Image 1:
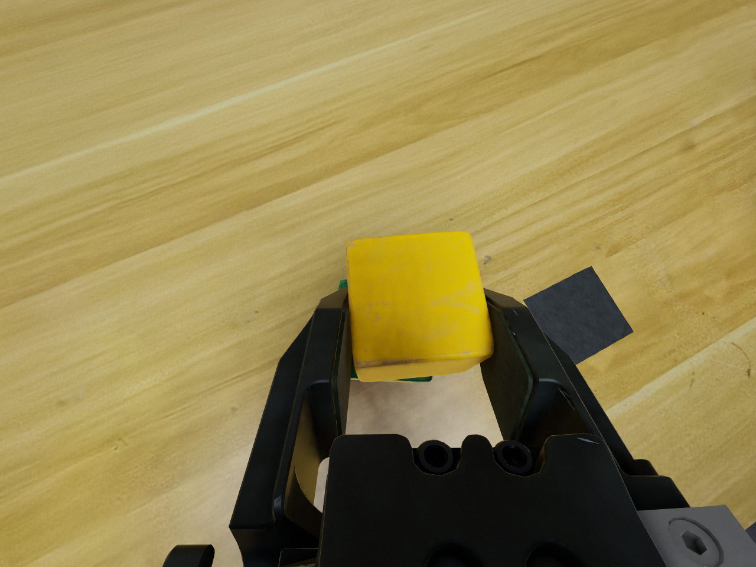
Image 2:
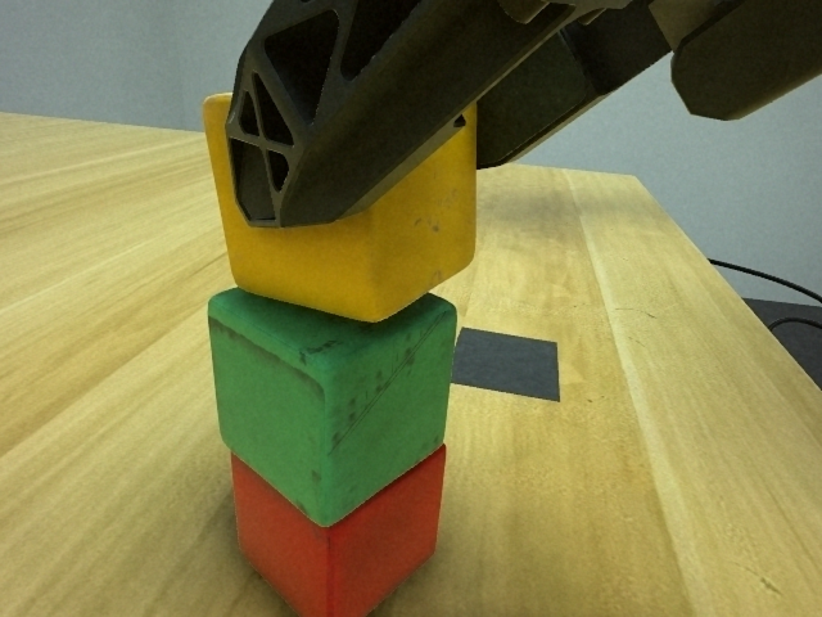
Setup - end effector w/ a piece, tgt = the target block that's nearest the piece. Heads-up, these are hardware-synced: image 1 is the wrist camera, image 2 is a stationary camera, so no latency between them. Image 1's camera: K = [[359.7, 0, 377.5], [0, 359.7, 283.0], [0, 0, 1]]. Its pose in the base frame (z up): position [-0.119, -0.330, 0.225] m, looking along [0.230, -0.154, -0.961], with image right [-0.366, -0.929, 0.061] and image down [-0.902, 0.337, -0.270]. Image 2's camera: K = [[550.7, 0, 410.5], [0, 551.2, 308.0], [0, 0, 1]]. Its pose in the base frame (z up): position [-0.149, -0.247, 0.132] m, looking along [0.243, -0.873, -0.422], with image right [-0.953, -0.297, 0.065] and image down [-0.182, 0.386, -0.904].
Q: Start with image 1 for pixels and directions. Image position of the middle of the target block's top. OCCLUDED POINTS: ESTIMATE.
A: (384, 328)

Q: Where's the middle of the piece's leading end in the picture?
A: (405, 326)

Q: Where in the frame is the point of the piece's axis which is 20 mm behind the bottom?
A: (410, 312)

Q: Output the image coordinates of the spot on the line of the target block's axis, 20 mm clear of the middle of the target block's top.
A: (389, 319)

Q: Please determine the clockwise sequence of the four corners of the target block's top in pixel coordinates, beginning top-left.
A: (338, 277), (434, 283), (434, 382), (330, 377)

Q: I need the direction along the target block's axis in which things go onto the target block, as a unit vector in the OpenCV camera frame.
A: [-0.06, 0.27, 0.96]

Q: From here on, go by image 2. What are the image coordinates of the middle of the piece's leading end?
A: (359, 276)

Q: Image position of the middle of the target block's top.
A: (334, 298)

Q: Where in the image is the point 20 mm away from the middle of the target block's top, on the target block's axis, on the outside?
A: (335, 209)

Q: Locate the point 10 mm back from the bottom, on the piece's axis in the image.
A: (355, 234)

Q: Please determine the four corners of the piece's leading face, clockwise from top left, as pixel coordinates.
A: (231, 290), (347, 241), (478, 263), (377, 328)

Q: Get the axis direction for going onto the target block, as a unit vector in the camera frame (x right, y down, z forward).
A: [-0.07, 0.90, 0.42]

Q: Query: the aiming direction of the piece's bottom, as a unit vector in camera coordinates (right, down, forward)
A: [0.04, 0.91, 0.40]

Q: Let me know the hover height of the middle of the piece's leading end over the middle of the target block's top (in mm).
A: 3

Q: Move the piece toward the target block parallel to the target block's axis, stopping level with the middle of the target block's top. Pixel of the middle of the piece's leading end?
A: (359, 288)

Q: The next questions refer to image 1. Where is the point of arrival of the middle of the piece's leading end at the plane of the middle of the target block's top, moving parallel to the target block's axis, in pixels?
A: (404, 327)

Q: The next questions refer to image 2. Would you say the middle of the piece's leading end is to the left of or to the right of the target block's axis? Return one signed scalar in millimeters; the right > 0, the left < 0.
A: 5

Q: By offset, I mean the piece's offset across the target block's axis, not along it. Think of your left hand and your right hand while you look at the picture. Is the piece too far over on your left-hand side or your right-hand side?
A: It's too far over on the right-hand side.

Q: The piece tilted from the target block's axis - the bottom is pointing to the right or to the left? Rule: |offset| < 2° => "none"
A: Right

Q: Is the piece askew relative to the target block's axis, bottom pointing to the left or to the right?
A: Right

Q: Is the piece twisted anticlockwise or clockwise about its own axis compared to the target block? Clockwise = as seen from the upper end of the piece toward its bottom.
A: Anticlockwise

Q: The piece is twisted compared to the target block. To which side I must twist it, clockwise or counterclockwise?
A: Clockwise

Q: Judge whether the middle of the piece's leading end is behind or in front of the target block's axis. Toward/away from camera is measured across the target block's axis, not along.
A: Behind

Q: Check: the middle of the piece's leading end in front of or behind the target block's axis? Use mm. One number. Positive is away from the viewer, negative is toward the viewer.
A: 6

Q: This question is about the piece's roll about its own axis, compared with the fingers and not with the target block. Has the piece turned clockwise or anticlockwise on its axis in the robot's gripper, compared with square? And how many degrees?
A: 4.9° anticlockwise

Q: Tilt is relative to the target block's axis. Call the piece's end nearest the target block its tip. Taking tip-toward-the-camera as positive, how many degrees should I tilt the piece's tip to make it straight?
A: -1.8 degrees

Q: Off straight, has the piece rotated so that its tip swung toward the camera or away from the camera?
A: Toward the camera

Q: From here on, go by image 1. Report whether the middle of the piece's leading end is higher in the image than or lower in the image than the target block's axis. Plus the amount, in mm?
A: 0 mm

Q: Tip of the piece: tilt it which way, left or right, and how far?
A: 2.9° to the left

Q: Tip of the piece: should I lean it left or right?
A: Left.
